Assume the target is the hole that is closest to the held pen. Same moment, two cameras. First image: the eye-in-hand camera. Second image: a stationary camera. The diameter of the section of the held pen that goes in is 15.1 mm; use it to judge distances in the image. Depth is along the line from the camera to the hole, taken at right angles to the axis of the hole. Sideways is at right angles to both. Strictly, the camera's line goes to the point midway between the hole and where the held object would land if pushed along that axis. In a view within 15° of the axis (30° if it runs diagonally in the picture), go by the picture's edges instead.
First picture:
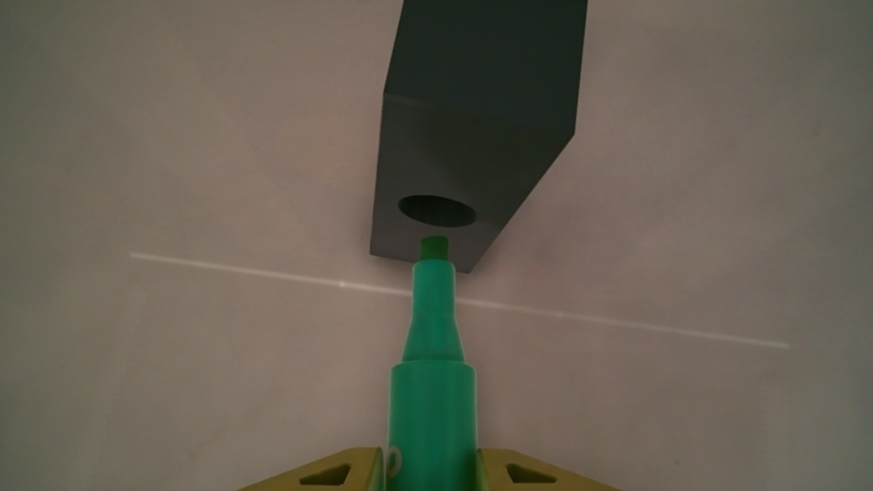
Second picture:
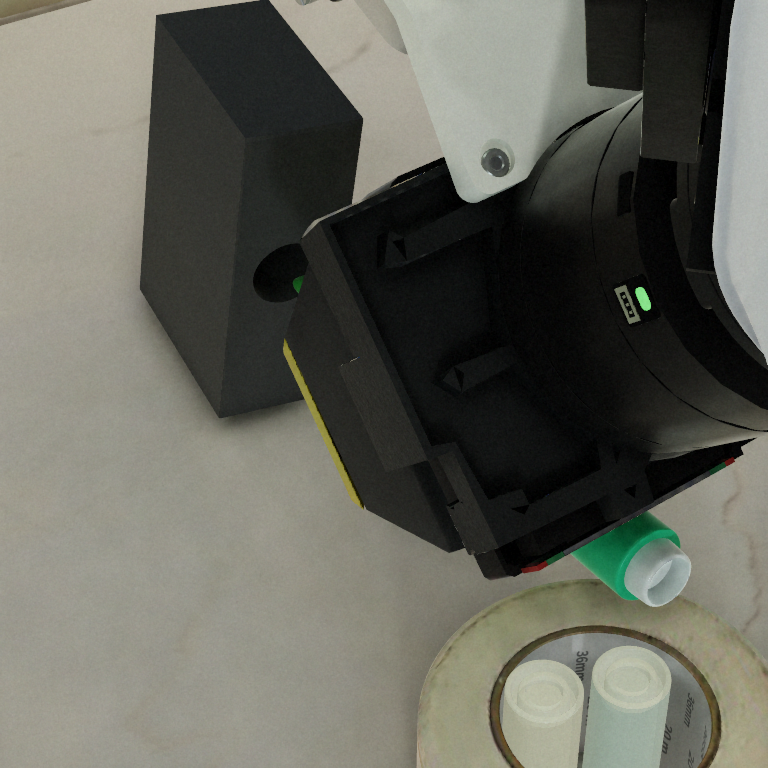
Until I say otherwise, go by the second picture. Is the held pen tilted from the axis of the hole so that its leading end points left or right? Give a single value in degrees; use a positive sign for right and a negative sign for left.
-11
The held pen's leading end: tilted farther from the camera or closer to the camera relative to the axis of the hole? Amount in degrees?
farther, 3°
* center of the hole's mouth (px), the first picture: (437, 212)
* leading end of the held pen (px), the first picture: (434, 236)
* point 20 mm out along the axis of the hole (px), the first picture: (420, 307)
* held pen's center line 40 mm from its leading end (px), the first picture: (432, 453)
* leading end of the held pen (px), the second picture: (299, 278)
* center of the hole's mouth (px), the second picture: (286, 273)
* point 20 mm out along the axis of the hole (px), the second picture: (324, 326)
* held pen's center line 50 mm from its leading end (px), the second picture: (431, 386)
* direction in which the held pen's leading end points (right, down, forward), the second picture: [-0.57, -0.48, 0.67]
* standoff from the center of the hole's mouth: 6.4 mm
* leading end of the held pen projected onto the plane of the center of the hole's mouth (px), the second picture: (288, 261)
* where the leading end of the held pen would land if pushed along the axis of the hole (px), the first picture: (439, 206)
